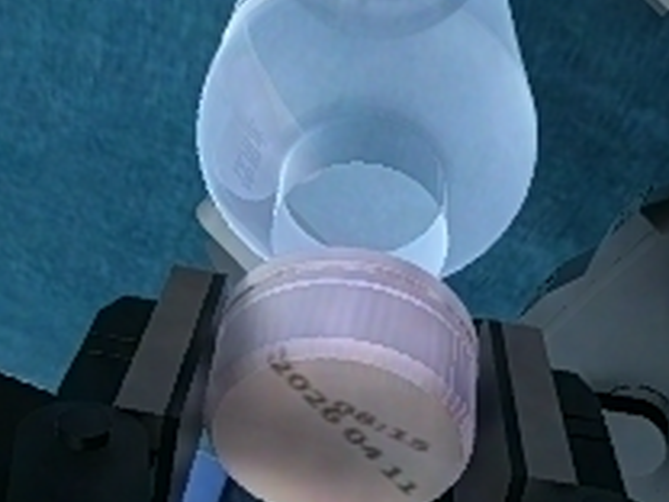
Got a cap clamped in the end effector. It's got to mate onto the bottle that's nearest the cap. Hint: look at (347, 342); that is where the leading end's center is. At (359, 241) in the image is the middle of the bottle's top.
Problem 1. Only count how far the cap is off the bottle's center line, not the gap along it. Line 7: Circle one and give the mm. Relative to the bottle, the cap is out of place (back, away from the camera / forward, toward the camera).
Back, away from the camera, 2 mm

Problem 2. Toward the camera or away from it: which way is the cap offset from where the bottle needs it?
Away

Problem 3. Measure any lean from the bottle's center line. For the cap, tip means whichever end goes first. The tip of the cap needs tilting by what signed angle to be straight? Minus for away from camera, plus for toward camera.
-10.7°

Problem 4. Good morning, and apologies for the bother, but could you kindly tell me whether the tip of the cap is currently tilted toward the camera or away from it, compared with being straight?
Toward
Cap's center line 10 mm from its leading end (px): (339, 401)
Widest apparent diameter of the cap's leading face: 259 px
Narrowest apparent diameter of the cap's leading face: 180 px
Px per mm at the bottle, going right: 7.1
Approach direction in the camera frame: [0.06, -0.48, 0.87]
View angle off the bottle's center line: 30.9°
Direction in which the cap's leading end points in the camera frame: [0.10, -0.63, 0.77]
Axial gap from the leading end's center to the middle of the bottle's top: 22 mm
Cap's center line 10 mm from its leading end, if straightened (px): (342, 390)
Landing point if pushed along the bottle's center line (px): (357, 251)
